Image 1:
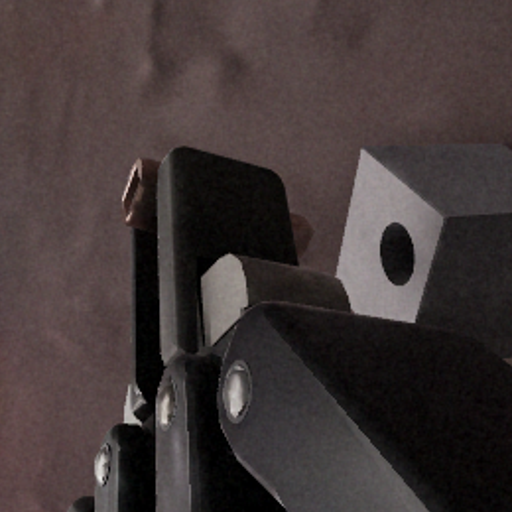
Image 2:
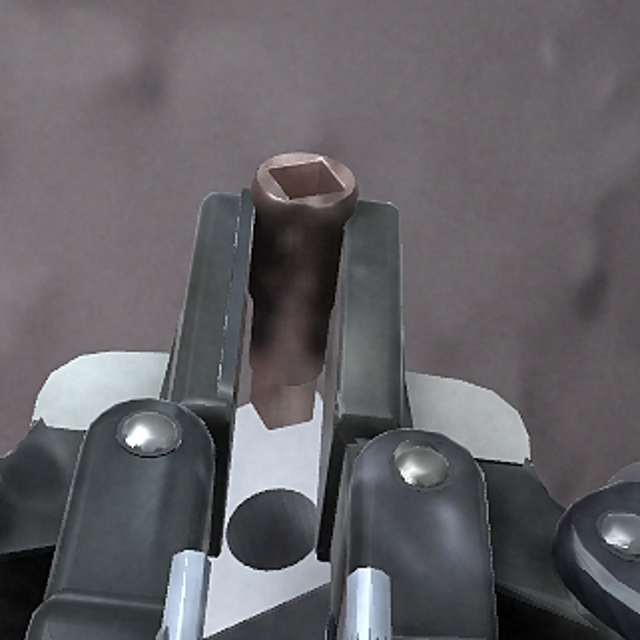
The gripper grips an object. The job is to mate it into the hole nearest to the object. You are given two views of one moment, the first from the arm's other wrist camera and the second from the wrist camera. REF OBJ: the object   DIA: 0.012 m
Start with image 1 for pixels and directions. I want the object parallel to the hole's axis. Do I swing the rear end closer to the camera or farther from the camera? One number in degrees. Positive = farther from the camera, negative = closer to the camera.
+6

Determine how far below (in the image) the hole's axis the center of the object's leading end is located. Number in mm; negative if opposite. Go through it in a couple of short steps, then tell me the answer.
Leading end at [303, 237], hole at [396, 254]
Gap along the axis ≈ 21.4 mm
Pushed straight in, it lands at [401, 230]
Its miss has a component of 23.1 px up in the image
Scale that way ≈ 4.92 px/mm
Offset = 23.1 / 4.92 = 4.7 mm
So: -4.7

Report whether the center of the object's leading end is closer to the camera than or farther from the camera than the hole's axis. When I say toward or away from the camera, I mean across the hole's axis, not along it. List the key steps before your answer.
Image 1: leading end at [303, 237], hole at [396, 254]
Image 2: leading end at [280, 411], hole at [273, 528]
Let g be the gap along the axis, d the offset away from image 1's camera, and s the offset downward in image 1
s ≈ -4.7 mm
In image 1 it looks 16.8 mm out along the axis: 0.85 g + 0.52 d + 0.01 s = 16.8
In image 2 it looks 5.3 mm across the axis (right is positive): -0.64 d - 0.77 s = 5.3
Solving: g = 21.4 mm, d = -2.6 mm
So: Closer

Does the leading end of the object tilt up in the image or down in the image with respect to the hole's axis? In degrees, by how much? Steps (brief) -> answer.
Leading end at [303, 237]
30 mm back along its center line: [153, 196]
If it were straight, that would be at [145, 248]
The difference has a component of 50.5 px up in the image
At about 5.8 px/mm, that's 50.5 / 5.8 = 8.7 mm
Its rear end leans asin(8.7 / 30) = 17° that way, so its leading end points down in the image
So: 17° down
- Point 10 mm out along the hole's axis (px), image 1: [353, 257]
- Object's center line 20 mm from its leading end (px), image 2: [294, 281]
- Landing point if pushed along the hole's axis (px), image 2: [308, 510]

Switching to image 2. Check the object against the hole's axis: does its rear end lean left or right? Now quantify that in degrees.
17° right

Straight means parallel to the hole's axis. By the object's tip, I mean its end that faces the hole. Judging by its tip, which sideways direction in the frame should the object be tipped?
Right

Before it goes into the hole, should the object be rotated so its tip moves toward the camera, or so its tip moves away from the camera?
It should be rotated so its tip moves away from the camera.
